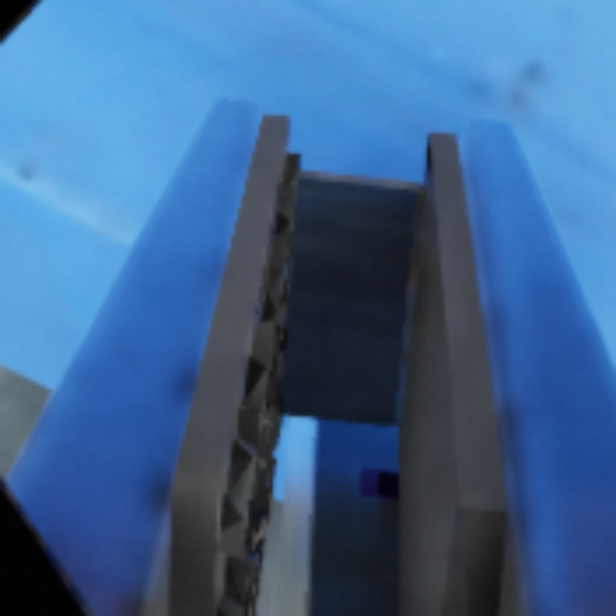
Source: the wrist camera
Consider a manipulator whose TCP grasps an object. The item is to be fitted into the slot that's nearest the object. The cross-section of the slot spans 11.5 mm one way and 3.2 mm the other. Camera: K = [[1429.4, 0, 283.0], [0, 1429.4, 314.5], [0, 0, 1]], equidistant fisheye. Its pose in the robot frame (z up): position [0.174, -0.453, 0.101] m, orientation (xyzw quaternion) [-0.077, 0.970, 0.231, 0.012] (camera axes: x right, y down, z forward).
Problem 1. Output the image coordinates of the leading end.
[337, 421]

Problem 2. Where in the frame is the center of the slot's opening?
[451, 493]

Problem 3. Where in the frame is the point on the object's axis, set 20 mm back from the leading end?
[361, 178]

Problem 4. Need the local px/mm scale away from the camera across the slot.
7.1

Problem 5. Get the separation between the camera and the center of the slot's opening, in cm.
10.8 cm

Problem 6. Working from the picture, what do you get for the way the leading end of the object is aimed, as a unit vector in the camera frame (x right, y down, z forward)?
[-0.07, 0.89, 0.46]

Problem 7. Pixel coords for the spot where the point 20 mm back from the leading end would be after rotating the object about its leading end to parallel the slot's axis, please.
[382, 179]

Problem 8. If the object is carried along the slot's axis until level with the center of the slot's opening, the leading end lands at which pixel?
[332, 444]

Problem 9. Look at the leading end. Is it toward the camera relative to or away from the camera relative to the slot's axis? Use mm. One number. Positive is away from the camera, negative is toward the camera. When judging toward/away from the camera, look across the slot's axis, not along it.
3

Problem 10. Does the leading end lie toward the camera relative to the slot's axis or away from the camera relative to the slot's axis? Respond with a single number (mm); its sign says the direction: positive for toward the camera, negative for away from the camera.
-3

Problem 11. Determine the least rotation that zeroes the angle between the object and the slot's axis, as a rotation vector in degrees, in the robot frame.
[0, 0, -4]

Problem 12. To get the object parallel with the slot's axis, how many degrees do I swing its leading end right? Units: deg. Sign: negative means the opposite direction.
-4

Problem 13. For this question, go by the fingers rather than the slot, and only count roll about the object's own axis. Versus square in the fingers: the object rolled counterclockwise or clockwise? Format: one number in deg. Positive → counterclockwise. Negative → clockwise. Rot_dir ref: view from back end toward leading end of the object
-2

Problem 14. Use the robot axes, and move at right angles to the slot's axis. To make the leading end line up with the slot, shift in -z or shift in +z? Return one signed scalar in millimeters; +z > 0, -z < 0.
4

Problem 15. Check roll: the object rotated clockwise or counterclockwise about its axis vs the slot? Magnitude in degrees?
clockwise, 3 degrees

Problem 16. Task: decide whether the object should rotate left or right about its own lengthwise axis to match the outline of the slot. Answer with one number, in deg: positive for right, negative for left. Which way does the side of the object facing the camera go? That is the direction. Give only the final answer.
3

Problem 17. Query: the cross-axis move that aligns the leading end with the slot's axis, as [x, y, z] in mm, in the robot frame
[-9.2, 0.0, 4.4]
